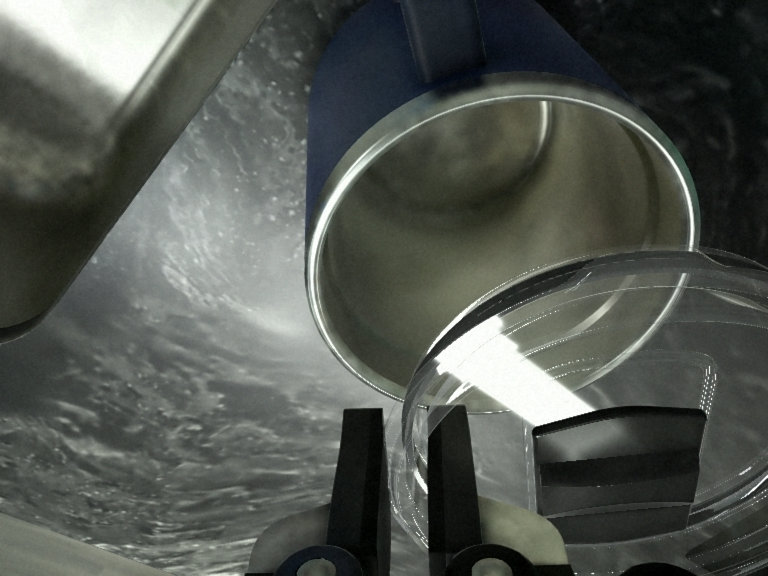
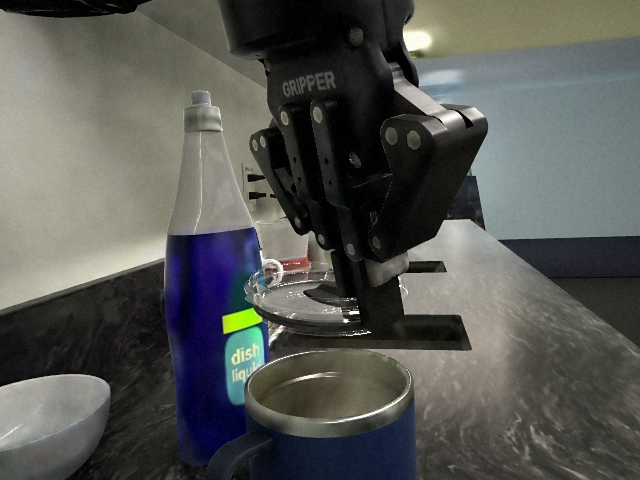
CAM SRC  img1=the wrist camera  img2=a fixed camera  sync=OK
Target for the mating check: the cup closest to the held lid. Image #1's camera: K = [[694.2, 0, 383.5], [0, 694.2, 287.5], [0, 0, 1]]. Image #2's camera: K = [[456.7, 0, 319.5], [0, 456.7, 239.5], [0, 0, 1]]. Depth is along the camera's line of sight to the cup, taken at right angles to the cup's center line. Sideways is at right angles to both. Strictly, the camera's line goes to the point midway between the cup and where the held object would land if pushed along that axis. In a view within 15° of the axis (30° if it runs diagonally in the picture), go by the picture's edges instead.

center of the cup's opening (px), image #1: (503, 279)
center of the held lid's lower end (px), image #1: (607, 406)
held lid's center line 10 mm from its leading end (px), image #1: (620, 447)
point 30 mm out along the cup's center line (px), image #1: (537, 369)
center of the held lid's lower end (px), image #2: (325, 310)
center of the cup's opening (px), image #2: (328, 377)
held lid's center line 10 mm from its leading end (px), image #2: (326, 293)
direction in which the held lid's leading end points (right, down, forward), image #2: [-0.03, 0.99, 0.16]
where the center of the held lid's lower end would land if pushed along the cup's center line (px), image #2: (328, 364)
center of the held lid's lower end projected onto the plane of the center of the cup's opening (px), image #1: (561, 307)
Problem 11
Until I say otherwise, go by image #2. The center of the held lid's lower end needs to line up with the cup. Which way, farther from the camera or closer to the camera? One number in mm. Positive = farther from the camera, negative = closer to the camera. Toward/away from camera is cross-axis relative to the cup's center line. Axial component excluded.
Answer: -17.4
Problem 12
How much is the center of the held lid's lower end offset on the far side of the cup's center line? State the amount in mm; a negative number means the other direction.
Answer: 17.4
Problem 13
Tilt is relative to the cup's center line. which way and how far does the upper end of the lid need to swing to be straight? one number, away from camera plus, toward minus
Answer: +2°
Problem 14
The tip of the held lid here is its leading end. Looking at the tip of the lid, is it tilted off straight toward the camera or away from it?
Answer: Away
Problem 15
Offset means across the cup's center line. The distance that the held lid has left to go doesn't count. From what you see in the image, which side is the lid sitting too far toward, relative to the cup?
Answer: The right
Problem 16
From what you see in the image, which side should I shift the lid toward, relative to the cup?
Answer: The left
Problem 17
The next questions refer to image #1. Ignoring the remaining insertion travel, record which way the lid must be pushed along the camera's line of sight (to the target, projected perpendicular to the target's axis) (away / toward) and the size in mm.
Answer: Toward, 14.4 mm
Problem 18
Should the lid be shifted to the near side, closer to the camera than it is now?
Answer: Yes
